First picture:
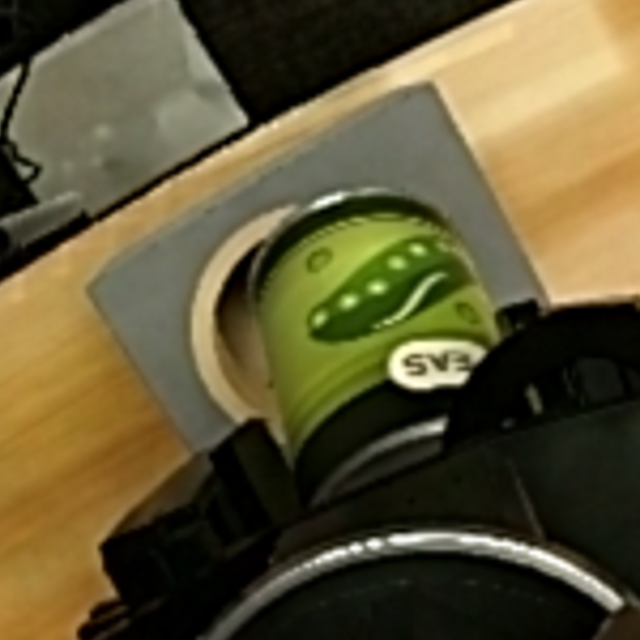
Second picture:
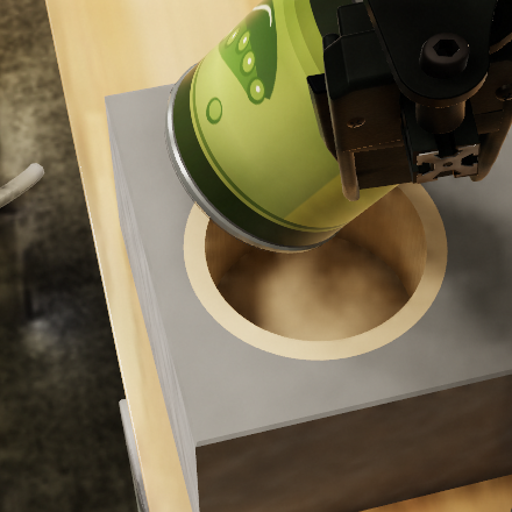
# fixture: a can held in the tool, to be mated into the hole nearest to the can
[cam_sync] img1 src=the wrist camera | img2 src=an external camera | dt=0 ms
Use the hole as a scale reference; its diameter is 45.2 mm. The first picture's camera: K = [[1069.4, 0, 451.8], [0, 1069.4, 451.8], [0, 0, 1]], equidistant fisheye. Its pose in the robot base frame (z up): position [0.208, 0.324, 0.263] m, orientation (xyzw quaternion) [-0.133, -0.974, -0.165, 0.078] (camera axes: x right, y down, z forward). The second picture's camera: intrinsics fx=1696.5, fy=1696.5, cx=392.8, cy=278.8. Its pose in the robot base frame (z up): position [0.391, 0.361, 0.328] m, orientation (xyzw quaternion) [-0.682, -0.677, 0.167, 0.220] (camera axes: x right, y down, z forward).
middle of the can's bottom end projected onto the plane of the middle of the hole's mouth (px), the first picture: x=348, y=262
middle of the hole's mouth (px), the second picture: x=316, y=244
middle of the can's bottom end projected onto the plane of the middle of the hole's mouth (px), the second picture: x=258, y=202
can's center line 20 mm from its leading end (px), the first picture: x=379, y=341

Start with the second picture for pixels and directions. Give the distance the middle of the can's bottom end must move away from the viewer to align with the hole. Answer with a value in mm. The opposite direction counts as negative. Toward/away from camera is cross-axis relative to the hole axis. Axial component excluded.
-10.0

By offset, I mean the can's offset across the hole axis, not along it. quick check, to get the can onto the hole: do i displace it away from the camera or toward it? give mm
toward the camera, 10.0 mm
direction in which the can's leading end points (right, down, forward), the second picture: [-0.60, 0.42, 0.68]

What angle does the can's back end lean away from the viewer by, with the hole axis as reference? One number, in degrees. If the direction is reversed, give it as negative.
0

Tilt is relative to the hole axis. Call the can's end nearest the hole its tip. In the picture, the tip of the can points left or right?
left

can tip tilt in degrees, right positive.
-33
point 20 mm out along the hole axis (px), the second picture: x=319, y=188
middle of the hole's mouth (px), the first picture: x=316, y=328
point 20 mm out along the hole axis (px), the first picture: x=324, y=347
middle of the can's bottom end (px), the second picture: x=258, y=156
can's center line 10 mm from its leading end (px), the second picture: x=286, y=131
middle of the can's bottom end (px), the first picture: x=356, y=273
